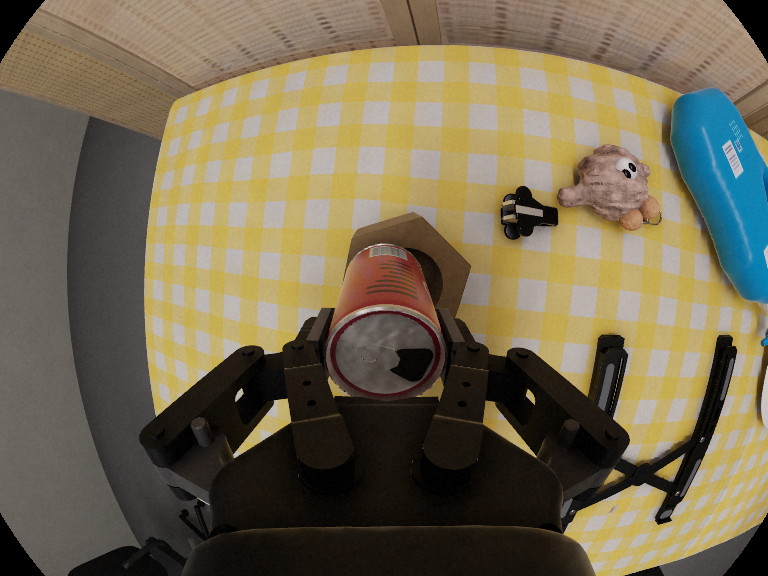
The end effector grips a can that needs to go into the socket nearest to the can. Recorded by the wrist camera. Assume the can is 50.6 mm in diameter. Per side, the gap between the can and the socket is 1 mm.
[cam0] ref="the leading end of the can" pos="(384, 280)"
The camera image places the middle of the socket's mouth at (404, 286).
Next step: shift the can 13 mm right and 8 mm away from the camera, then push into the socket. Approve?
Not yet. Tilt the can's rear end 6 deg towards the camera, pivoting on its leading end. Then make that move, and slide it straight in.
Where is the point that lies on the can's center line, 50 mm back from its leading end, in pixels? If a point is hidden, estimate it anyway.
(384, 318)
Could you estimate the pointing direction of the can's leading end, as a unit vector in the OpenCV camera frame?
[0.00, -0.41, 0.91]
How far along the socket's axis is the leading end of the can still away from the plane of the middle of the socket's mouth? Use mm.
6 mm
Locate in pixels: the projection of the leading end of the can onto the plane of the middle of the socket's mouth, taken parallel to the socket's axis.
(384, 277)
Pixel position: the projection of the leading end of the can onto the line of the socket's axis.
(405, 288)
